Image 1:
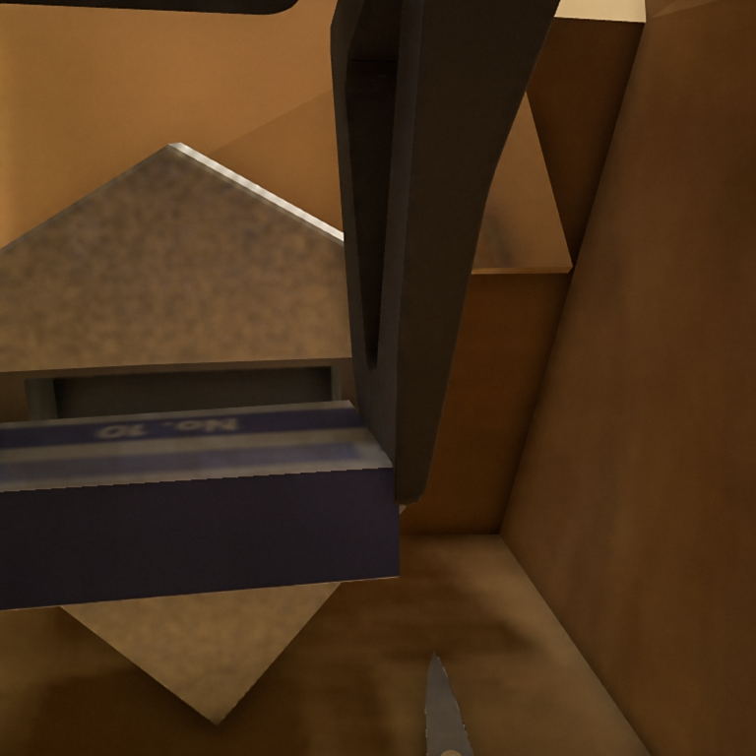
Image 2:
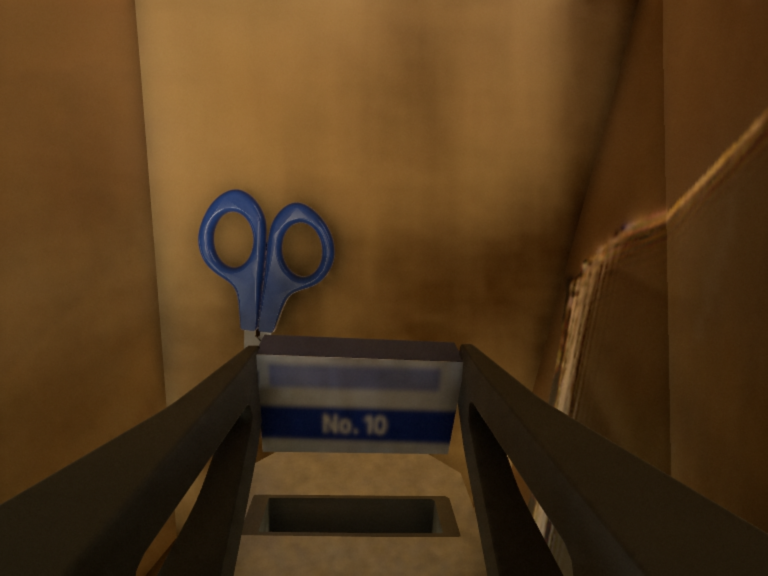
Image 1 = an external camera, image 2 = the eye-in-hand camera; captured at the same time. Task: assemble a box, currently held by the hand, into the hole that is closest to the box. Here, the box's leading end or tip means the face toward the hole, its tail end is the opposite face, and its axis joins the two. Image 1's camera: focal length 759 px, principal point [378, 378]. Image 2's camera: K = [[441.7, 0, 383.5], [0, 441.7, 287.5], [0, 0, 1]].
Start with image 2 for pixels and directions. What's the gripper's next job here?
Tilt the box's tail end 4° further from the camera, pivoting on its leading end. Shift the box 3.2 mm further from the camera. Then push it straight in.
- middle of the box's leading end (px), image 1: [172, 456]
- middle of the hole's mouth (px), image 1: [190, 411]
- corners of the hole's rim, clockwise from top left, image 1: [23, 378], [340, 362], [342, 441], [36, 461]
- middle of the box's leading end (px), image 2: [356, 439]
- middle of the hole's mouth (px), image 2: [352, 514]
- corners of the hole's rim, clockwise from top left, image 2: [268, 497], [434, 498], [442, 533], [257, 532]
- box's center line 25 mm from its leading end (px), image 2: [361, 356]
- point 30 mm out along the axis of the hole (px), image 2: [356, 421]
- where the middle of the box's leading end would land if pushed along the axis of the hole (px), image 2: [353, 522]
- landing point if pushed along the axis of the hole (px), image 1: [187, 394]
